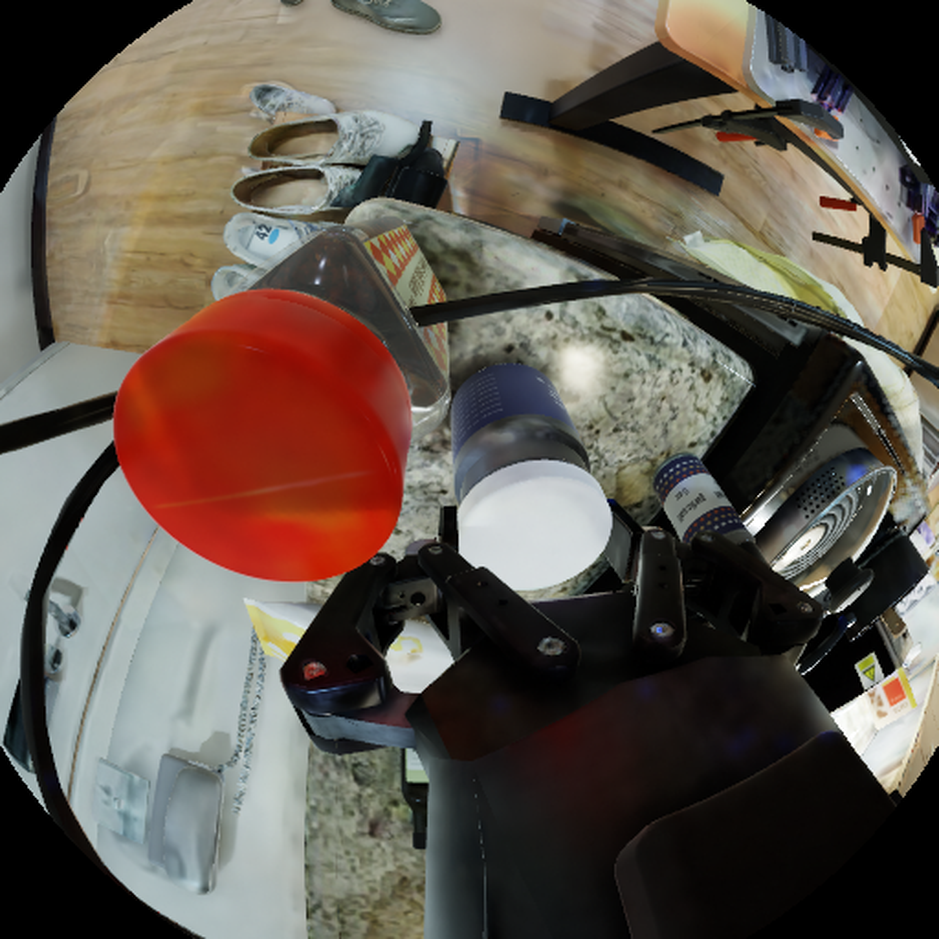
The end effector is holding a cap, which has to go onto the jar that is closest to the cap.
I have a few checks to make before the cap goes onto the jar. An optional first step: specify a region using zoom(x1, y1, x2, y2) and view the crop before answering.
zoom(350, 390, 620, 660)
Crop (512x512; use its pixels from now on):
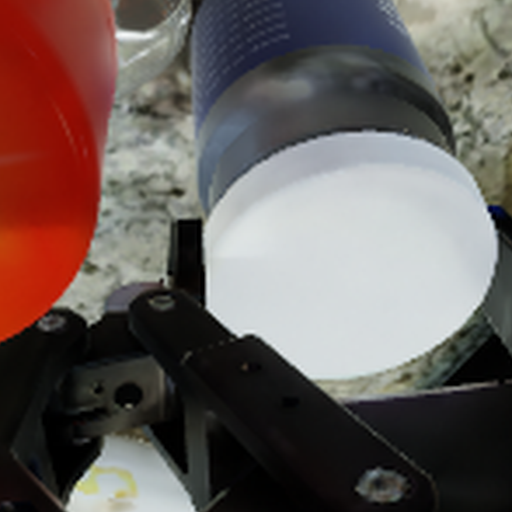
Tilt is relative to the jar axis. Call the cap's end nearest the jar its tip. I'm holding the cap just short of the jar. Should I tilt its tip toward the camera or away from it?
Toward the camera.
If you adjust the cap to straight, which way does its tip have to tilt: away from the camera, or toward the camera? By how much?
Toward the camera, 7 degrees
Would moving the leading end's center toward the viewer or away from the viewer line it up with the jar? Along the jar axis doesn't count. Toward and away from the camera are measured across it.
Toward
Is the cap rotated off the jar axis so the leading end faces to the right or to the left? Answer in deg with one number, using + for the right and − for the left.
0
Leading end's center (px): (345, 253)
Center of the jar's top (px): (340, 224)
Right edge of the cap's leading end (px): (485, 216)
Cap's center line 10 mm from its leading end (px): (352, 284)
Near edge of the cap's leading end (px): (315, 135)
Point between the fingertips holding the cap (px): (336, 243)
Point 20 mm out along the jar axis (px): (357, 294)
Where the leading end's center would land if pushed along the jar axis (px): (341, 235)
